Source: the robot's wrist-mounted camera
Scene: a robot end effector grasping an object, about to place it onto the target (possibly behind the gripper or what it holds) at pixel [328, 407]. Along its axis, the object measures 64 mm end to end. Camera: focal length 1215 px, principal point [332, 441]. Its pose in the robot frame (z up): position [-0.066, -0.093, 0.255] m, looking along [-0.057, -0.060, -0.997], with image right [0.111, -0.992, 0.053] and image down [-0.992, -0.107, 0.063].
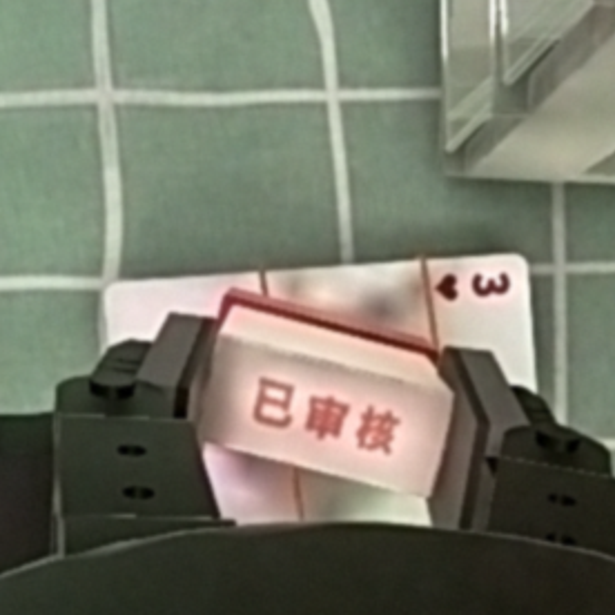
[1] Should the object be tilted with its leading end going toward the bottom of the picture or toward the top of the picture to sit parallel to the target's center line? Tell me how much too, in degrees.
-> Down, 7.3 degrees
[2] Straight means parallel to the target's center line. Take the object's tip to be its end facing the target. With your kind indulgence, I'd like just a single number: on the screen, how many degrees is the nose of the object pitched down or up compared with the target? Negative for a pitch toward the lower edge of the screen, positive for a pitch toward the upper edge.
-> +7.3°
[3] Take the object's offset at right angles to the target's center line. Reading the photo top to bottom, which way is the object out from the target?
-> Toward the top
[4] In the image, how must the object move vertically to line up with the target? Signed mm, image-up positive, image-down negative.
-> -9.7 mm
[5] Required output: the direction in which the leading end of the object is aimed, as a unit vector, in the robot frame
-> [0.13, -0.01, -0.99]
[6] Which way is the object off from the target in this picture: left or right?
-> left
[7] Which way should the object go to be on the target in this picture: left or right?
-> right
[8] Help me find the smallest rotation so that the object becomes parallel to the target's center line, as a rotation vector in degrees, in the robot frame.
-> [0, 7, 0]
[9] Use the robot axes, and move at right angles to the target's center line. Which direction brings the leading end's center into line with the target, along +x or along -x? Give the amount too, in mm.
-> -x, 9.3 mm
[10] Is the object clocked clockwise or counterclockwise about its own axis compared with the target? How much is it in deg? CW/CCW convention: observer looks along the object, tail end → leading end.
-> Clockwise, 19.4 degrees
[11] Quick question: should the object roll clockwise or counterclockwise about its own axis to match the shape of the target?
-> Counterclockwise
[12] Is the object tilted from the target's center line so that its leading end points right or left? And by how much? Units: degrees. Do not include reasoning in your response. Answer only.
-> Right, 1.2 degrees
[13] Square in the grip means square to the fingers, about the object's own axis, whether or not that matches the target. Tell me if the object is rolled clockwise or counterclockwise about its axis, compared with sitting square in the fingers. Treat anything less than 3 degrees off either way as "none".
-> Clockwise
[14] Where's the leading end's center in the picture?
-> [316, 358]
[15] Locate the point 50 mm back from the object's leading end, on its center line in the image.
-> [323, 400]
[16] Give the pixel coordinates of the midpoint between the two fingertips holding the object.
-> [322, 410]
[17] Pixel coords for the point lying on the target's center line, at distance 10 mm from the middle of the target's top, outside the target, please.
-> [330, 409]
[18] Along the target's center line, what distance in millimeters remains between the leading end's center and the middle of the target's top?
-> Hard to tell when looking along the axis: probably 3 to 28 mm. A side view would help.
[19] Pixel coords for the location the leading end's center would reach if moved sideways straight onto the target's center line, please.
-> [332, 411]
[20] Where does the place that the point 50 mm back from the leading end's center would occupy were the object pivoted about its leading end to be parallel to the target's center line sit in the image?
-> [331, 356]
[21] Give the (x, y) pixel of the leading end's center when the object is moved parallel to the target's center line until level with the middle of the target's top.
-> [313, 358]
